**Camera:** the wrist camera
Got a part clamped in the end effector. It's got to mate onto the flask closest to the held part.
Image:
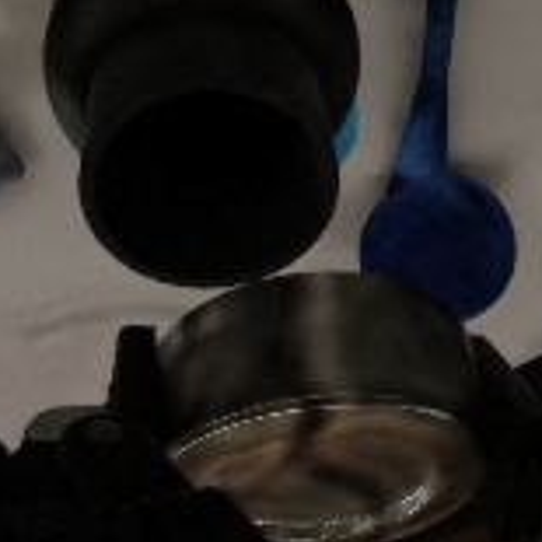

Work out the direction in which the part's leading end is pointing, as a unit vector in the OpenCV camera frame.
[0.02, -0.74, 0.67]

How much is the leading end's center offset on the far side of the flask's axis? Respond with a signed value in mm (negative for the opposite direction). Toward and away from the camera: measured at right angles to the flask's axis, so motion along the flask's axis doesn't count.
20.6

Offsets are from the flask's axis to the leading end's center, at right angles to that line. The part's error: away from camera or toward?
Away from the camera.

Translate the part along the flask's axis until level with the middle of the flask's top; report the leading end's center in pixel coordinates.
(295, 267)

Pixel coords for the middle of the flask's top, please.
(209, 192)

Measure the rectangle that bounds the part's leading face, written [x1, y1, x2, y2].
[150, 268, 470, 448]

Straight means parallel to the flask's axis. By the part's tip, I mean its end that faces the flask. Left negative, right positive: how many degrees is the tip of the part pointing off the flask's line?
2°

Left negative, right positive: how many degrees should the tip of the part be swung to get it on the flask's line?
-2°

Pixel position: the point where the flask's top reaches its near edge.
(191, 76)

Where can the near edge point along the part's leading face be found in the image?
(305, 269)

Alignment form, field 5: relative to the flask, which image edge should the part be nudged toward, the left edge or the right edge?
Left edge

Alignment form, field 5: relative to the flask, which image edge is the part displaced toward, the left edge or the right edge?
Right edge

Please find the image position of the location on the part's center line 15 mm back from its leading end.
(318, 446)

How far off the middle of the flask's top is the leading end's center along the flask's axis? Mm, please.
27.6 mm

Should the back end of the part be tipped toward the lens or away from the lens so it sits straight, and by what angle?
Toward the lens, 9°

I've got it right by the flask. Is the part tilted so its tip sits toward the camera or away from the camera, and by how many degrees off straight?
Tip toward the camera, 9°
